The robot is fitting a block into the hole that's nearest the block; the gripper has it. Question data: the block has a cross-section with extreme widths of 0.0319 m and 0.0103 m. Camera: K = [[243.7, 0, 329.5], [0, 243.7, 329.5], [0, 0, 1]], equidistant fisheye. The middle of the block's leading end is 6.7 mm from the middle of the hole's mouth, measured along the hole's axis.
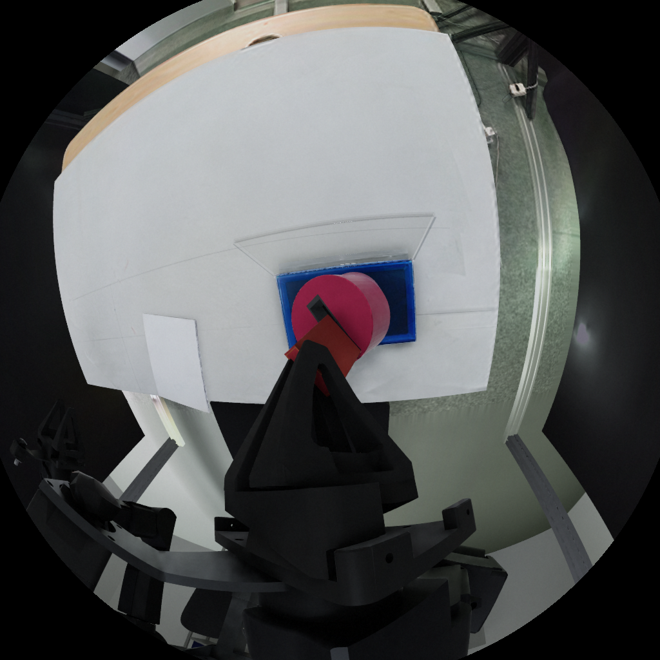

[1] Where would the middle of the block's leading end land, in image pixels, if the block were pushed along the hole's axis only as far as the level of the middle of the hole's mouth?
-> [344, 334]

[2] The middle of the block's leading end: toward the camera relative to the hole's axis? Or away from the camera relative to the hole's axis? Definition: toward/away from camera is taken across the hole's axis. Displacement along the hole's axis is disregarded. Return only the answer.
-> toward

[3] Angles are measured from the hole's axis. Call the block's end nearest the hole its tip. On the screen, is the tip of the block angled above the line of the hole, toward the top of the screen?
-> Yes

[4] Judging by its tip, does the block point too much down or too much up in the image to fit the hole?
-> up

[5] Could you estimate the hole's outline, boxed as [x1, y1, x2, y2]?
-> [309, 299, 347, 345]

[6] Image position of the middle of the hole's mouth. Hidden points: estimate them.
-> [328, 322]

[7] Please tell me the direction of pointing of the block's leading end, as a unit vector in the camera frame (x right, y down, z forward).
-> [0.39, -0.42, 0.82]

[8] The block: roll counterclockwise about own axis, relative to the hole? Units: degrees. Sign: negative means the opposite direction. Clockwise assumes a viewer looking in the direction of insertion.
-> -2

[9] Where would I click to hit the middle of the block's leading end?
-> [340, 336]

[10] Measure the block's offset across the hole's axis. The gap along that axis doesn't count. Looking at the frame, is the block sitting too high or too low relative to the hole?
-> Too low

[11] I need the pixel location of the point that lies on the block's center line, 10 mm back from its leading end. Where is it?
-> [334, 343]

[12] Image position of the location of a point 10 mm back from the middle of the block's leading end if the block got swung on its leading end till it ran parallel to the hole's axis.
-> [332, 339]

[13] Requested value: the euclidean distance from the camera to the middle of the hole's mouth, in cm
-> 16.9 cm
